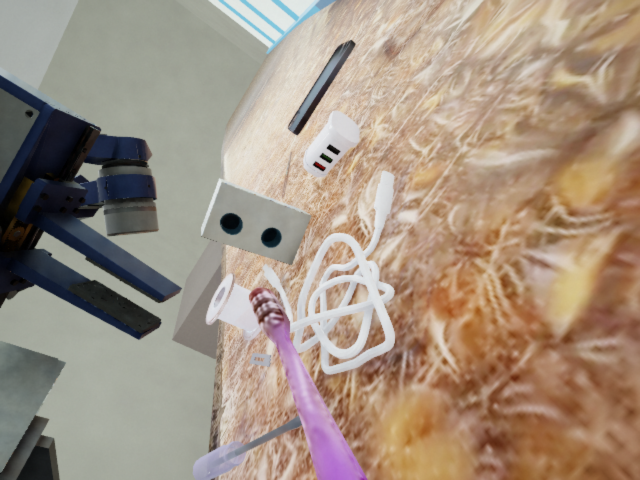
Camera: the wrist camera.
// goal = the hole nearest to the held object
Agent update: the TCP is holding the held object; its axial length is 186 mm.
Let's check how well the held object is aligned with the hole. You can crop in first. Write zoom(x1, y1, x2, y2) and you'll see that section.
zoom(150, 200, 350, 400)
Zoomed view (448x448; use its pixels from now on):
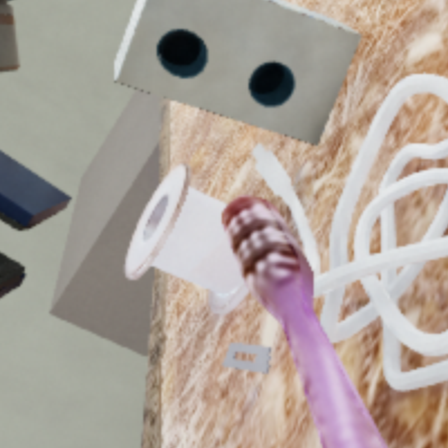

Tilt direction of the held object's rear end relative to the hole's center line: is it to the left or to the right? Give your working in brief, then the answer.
Leading end at [246, 207]
50 mm back along its center line: [316, 365]
If it were straight, that would be at [293, 317]
The difference has a component of 24.5 px to the right
At about 5.81 px/mm, that's 24.5 / 5.81 = 4.2 mm
Its rear end leans asin(4.2 / 50) = 5° that way, so its leading end points to the left
So: Right

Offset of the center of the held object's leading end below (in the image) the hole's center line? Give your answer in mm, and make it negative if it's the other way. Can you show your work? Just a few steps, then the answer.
Leading end at [246, 207], hole at [182, 54]
Gap along the axis ≈ 155.3 mm
Pushed straight in, it lands at [185, 63]
Its miss has a component of 9.0 px toward the bottom of the picture
Scale that way ≈ 2.46 px/mm
Offset = 9.0 / 2.46 = 3.7 mm
So: 3.7

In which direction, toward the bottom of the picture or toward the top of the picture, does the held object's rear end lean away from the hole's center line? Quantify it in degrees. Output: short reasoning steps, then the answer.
Leading end at [246, 207]
50 mm back along its center line: [316, 365]
If it were straight, that would be at [293, 317]
The difference has a component of 56.4 px toward the bottom of the picture
At about 5.21 px/mm, that's 56.4 / 5.21 = 10.8 mm
Its rear end leans asin(10.8 / 50) = 12° that way, so its leading end points toward the top of the picture
So: 12 degrees down
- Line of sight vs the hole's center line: 12 degrees
